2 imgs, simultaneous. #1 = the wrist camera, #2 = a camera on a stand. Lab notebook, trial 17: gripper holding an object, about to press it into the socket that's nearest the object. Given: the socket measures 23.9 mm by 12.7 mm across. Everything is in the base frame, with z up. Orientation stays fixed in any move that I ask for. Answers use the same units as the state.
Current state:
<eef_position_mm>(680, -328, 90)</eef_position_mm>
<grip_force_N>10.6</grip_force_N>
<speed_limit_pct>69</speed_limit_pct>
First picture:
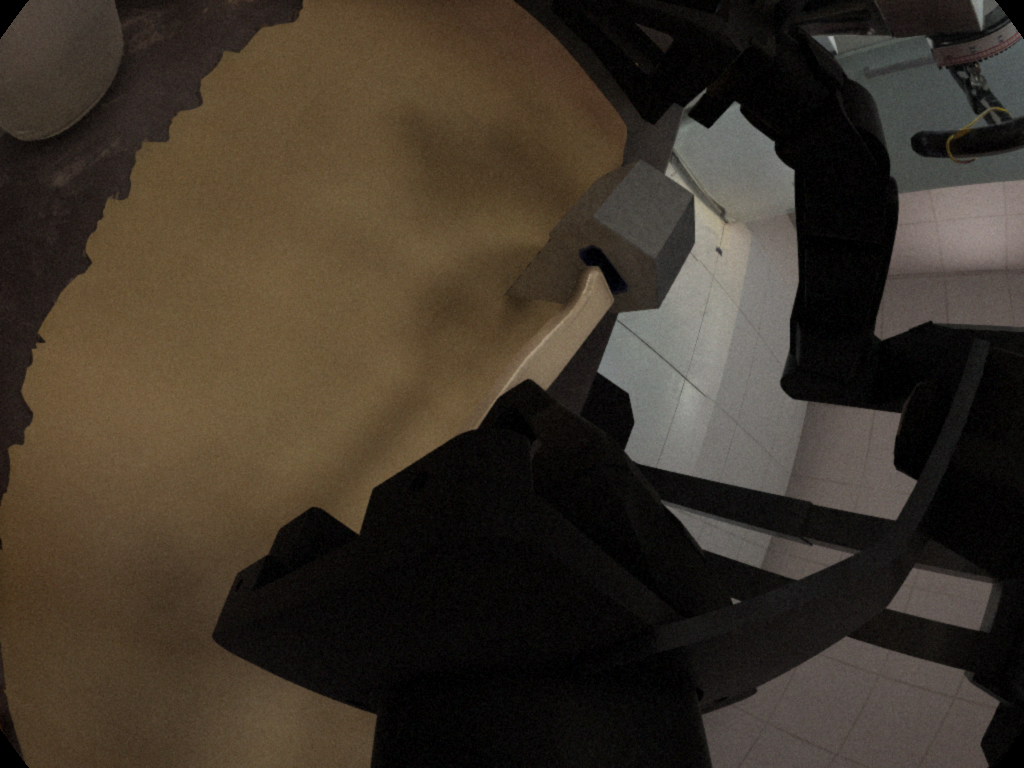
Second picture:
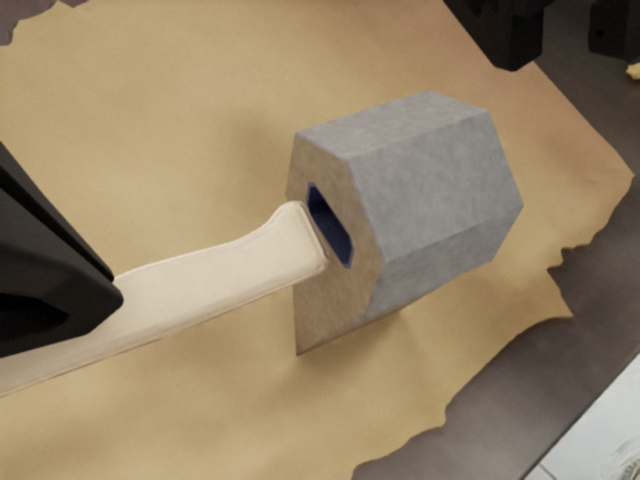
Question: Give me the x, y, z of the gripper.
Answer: (680, -328, 90)
